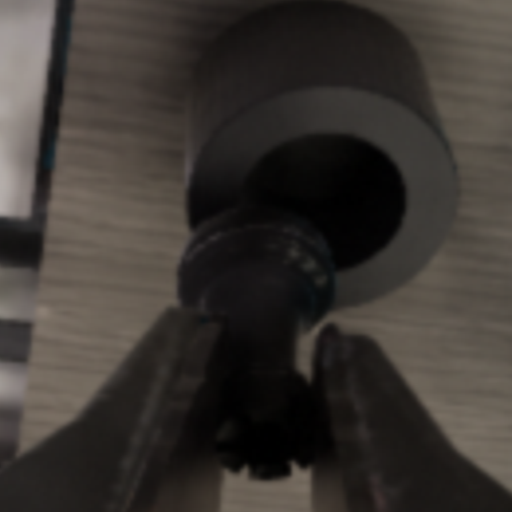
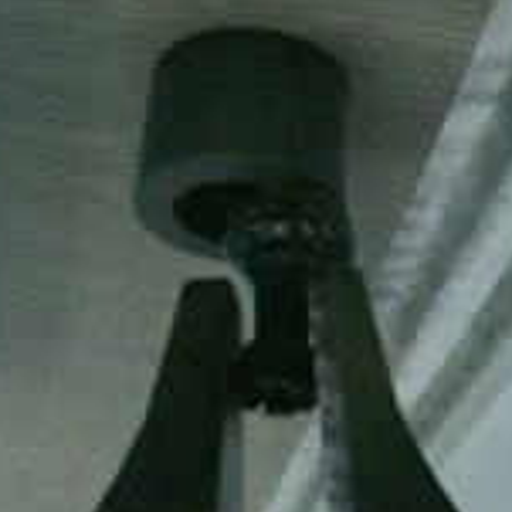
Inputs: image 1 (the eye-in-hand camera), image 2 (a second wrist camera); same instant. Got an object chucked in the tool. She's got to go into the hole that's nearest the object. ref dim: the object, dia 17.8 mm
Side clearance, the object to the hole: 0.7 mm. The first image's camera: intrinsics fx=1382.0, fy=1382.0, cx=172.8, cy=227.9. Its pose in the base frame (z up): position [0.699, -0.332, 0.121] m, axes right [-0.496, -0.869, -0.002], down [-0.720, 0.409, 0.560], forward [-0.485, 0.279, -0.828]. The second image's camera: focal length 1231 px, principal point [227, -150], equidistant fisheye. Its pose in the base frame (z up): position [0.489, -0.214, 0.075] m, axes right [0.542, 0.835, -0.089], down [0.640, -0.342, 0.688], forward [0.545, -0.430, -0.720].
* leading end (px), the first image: [253, 262]
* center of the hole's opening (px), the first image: [322, 205]
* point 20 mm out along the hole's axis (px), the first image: [339, 312]
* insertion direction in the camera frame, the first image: [0.00, -0.56, 0.83]
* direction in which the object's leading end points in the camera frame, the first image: [-0.01, -0.64, 0.76]
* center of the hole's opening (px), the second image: [239, 215]
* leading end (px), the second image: [292, 224]
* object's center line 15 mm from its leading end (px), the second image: [283, 317]
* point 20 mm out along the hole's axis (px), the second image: [226, 341]
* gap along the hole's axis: 4.0 mm
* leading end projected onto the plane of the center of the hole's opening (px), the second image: [293, 199]
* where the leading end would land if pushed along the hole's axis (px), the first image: [252, 242]
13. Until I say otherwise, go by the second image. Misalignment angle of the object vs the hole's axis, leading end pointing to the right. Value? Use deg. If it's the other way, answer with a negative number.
1
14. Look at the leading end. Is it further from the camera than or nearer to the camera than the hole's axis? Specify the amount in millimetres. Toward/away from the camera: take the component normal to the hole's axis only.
nearer, 5.7 mm
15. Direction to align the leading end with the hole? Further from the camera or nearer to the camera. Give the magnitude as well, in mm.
further, 5.7 mm
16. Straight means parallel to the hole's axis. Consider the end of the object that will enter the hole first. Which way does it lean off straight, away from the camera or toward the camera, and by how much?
Away from the camera, 6°
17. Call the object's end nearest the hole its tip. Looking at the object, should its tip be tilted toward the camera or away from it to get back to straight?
toward
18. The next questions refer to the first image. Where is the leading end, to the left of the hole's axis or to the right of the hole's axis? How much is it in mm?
left, 8.5 mm
